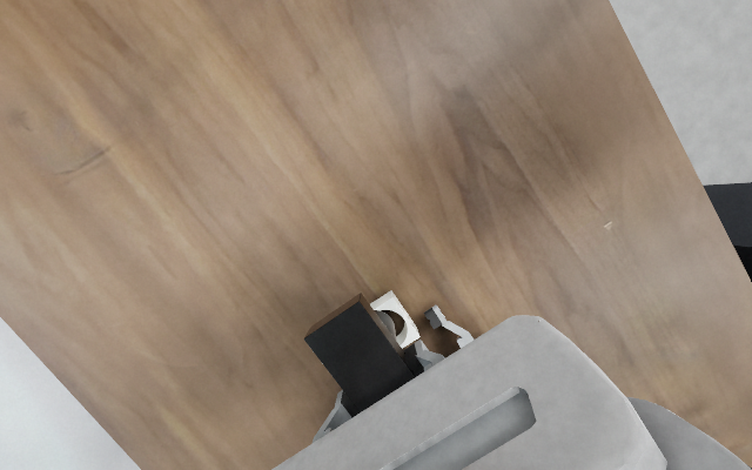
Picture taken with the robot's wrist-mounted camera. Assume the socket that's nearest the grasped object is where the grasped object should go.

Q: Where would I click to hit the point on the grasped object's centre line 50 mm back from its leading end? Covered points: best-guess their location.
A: (374, 361)
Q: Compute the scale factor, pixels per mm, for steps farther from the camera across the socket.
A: 1.0
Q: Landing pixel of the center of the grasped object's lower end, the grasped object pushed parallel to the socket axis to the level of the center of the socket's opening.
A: (375, 326)
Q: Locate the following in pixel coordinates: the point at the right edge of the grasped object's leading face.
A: (394, 327)
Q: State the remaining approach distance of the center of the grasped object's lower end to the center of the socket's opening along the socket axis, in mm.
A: 3 mm
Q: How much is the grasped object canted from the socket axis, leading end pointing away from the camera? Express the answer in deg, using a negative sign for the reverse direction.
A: 1
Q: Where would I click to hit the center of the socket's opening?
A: (385, 330)
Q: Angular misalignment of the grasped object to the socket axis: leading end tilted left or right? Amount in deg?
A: right, 1 degree
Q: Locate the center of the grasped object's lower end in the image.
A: (375, 328)
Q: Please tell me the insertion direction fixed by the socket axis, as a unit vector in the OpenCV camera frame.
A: [-0.01, -0.12, 0.99]
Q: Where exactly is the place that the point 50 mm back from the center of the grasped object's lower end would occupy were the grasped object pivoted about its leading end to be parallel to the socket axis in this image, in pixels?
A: (375, 362)
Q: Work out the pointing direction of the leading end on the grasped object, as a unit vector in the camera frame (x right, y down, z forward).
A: [0.01, -0.11, 0.99]
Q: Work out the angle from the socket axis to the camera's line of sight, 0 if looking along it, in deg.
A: 28 degrees
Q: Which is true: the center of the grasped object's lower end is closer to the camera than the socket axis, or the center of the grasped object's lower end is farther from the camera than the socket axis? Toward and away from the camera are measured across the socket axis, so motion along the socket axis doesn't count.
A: closer
